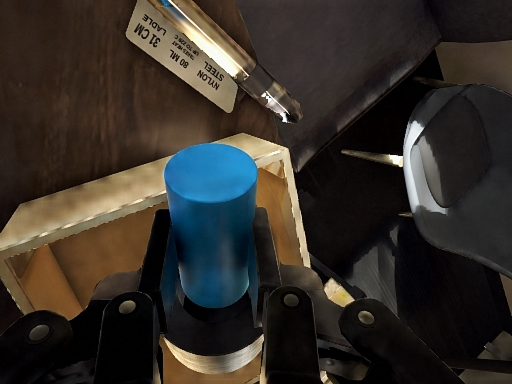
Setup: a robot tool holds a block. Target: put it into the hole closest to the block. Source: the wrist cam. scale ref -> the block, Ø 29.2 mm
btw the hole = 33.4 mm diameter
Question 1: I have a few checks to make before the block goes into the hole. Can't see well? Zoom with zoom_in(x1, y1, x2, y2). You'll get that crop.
zoom_in(120, 140, 360, 380)
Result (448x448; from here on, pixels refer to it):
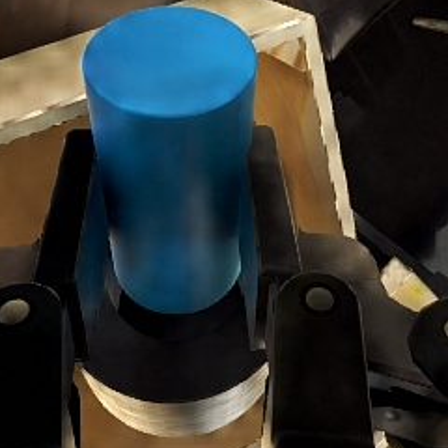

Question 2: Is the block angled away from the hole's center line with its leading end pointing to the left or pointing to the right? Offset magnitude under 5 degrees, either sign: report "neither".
neither

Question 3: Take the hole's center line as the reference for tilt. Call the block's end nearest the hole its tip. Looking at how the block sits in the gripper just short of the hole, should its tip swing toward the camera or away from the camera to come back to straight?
Its tip should swing 11° away from the camera.

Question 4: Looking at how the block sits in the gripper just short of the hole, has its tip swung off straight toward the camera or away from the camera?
Its tip has swung 11° toward the camera.

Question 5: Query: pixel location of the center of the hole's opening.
(178, 268)

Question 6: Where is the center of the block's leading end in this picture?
(178, 257)

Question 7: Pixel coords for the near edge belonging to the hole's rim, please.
(183, 340)

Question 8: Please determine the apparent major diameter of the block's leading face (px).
128 px

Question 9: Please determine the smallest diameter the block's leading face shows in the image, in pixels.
108 px

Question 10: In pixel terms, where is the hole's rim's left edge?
(106, 276)

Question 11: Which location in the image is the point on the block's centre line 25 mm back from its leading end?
(176, 187)

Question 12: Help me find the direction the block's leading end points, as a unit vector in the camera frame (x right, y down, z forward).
[-0.06, 0.74, 0.67]

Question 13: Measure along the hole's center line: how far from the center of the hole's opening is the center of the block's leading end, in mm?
6.4 mm

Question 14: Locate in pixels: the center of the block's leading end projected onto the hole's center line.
(177, 257)

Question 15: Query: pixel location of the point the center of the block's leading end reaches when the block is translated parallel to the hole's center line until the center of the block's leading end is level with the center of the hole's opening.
(179, 267)

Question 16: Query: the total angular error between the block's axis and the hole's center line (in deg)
11 degrees
